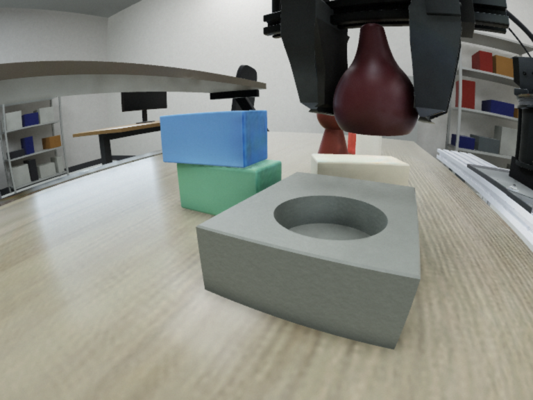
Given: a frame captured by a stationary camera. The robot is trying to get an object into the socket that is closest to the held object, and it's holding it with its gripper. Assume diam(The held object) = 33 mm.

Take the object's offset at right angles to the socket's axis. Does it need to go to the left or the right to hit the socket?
left
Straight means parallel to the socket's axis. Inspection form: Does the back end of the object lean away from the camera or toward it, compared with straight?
The back end leans 6° toward the camera.
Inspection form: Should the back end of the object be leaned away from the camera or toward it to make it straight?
The back end should be leaned 6° away from the camera.
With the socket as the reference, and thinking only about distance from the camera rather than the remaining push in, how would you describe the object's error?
Further from the camera than the target
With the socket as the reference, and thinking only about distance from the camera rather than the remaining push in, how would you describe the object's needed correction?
Closer to the camera
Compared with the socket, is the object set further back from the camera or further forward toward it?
Further back
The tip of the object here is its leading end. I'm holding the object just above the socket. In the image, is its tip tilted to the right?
Yes
